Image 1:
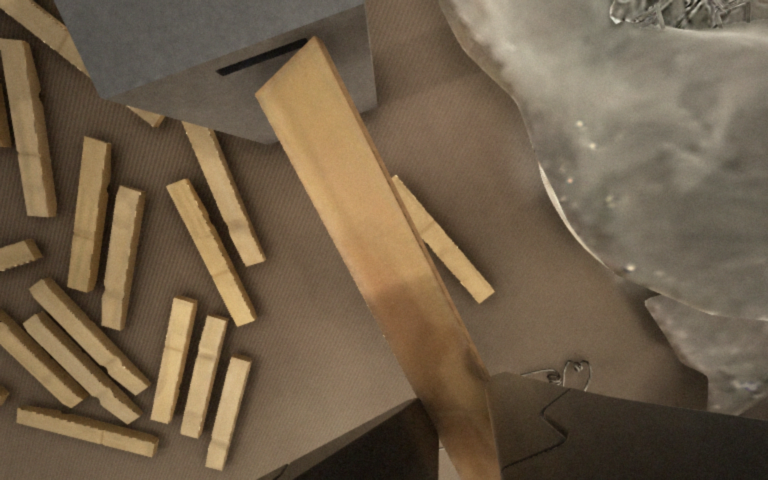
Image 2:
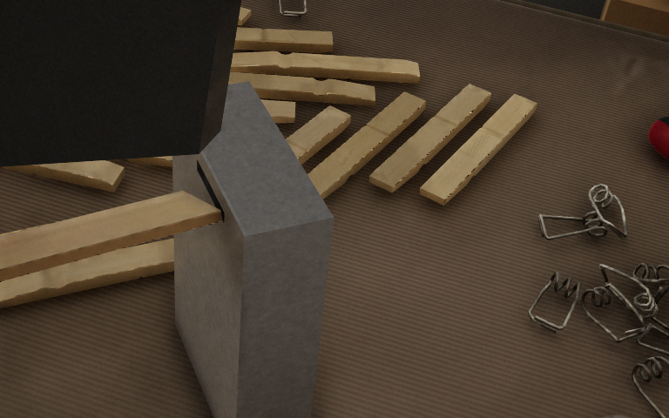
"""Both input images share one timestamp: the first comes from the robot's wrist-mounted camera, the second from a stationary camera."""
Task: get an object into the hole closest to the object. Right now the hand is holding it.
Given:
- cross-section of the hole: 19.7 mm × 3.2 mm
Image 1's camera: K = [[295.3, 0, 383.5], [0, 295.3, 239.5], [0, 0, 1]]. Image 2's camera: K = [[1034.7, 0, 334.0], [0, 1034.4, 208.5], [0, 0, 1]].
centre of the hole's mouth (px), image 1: (262, 57)
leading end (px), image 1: (286, 68)
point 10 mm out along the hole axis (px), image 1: (280, 107)
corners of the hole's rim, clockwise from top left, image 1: (214, 71), (305, 37), (309, 44), (222, 76)
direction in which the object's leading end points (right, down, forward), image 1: [-0.46, -0.88, -0.11]
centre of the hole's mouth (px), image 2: (210, 190)
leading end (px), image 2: (201, 205)
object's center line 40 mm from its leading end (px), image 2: (23, 251)
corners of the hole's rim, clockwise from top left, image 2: (197, 159), (224, 212), (224, 223), (197, 170)
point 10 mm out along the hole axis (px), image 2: (166, 199)
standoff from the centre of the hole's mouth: 3.1 mm
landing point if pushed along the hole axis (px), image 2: (215, 202)
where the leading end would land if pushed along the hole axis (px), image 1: (280, 52)
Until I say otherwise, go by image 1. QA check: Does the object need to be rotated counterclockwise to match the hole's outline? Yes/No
No
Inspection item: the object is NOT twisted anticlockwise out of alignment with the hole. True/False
False
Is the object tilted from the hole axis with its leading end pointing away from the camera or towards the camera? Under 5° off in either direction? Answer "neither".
away
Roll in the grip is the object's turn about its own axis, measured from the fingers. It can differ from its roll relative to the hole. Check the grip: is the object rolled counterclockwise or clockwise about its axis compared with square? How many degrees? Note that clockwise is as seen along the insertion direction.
counterclockwise, 12°
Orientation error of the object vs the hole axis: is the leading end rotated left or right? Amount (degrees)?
left, 8°
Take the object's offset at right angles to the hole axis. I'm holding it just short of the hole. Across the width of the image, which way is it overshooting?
To the right.
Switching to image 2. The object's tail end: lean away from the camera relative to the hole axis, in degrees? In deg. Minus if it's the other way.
-10
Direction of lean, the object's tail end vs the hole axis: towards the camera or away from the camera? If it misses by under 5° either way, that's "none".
towards
